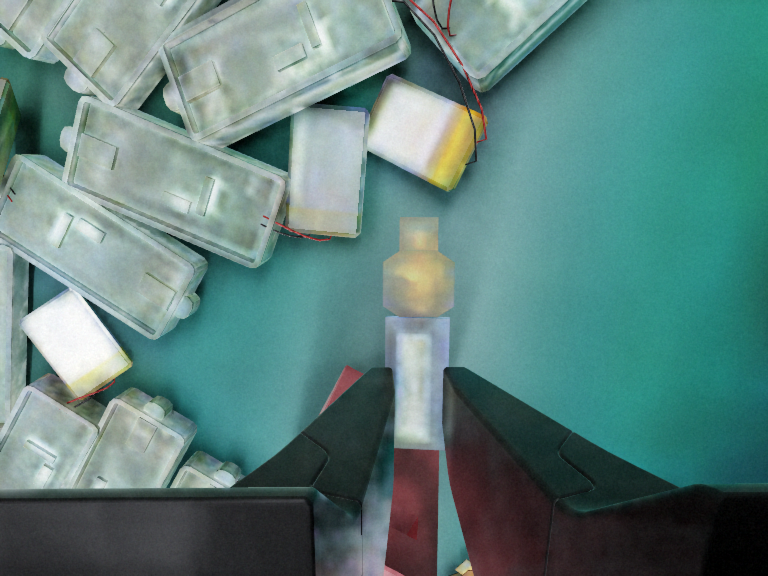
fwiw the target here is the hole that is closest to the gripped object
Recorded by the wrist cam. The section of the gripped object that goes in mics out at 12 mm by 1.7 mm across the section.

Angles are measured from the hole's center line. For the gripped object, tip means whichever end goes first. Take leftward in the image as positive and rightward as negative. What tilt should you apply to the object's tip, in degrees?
28°

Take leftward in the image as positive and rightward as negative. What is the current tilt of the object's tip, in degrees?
-28°

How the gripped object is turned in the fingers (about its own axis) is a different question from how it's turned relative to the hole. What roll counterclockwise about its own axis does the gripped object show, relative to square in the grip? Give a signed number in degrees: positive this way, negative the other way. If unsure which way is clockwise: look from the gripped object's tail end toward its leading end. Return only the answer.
-7
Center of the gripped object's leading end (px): (415, 447)
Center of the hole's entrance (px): (378, 508)
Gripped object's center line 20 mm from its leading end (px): (416, 346)
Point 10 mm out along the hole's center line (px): (402, 468)
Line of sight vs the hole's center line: 58°
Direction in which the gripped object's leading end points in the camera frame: [0.00, 0.99, 0.14]
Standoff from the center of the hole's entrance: 15.2 mm
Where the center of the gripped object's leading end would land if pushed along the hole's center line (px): (379, 508)
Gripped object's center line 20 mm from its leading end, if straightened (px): (467, 362)
